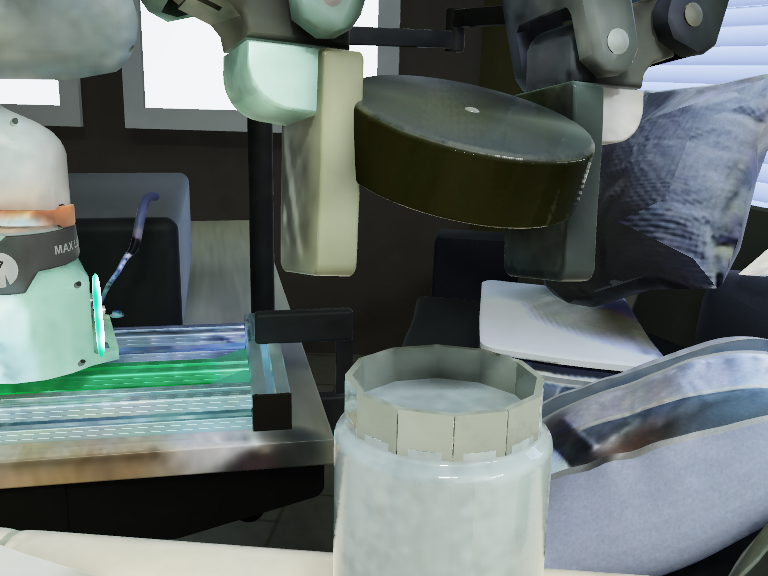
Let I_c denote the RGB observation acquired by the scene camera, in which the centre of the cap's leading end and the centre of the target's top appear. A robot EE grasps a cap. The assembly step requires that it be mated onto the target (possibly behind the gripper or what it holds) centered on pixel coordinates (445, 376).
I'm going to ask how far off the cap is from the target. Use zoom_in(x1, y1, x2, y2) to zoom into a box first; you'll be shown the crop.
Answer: zoom_in(200, 60, 650, 510)
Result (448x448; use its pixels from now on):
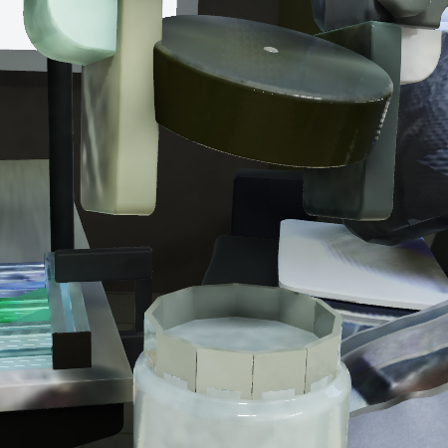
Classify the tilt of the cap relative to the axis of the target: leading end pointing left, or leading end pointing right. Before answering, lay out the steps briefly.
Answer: Leading end at (254, 116)
10 mm back along its center line: (267, 63)
If it were straight, that would be at (256, 60)
The difference has a component of 10.7 px right
At about 5.68 px/mm, that's 10.7 / 5.68 = 1.9 mm
Its top leans asin(1.9 / 10) = 11° that way, so its leading end points left
Answer: Left
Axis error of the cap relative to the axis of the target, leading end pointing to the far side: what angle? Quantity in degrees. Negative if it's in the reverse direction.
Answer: 11
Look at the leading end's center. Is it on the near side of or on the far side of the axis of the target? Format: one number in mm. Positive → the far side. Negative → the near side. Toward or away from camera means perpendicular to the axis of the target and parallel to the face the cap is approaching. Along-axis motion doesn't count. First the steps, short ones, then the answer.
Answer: Leading end at (254, 116), target at (244, 314)
Gap along the axis ≈ 38.5 mm
Pushed straight on, it lands at (245, 316)
Its miss has a component of 1.3 px to the near side
Scale that way ≈ 1.83 px/mm
Offset = 1.3 / 1.83 = 0.7 mm
Answer: -0.7
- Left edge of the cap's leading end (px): (135, 90)
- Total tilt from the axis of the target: 16°
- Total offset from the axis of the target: 0.8 mm
